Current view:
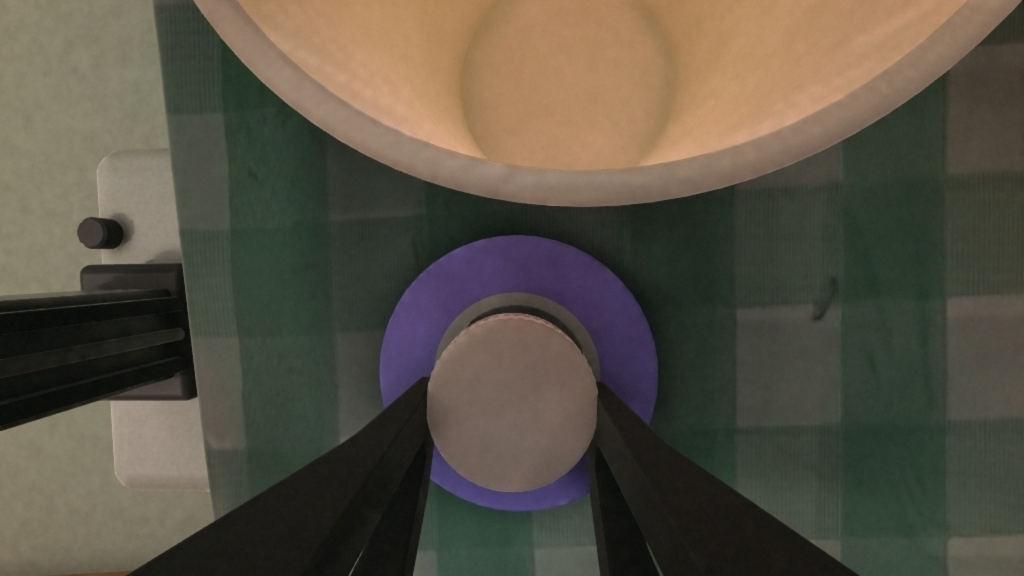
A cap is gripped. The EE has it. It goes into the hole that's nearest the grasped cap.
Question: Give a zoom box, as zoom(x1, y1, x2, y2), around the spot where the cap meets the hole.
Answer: zoom(430, 220, 710, 500)
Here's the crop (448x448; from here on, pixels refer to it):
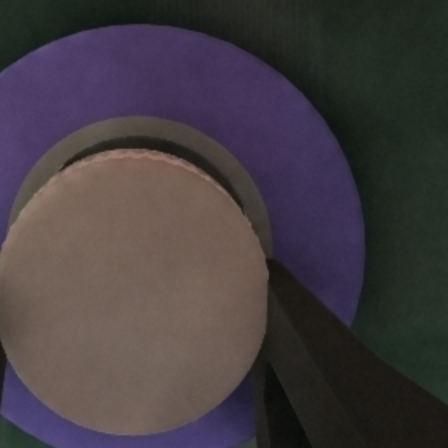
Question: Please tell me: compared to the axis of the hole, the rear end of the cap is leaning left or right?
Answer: right
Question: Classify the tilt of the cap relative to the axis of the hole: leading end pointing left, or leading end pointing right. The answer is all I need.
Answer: left
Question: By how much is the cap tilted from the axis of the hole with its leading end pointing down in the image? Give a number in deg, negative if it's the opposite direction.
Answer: 4
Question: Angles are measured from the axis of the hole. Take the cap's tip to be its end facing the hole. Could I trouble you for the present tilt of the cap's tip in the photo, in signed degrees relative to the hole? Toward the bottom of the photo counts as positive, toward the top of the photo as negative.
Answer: +4°
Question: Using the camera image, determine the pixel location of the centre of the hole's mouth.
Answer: (137, 249)
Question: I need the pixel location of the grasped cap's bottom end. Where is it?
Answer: (131, 273)
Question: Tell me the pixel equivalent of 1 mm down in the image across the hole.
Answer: 5.8
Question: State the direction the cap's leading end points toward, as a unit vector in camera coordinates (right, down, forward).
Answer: [0.00, 0.02, 1.00]
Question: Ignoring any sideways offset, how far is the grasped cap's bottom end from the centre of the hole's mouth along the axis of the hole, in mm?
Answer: Hard to tell when looking along the axis: roughly 7 to 22 mm. A side view would help.
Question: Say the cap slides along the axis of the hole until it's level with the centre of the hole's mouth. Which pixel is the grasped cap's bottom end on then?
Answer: (137, 250)
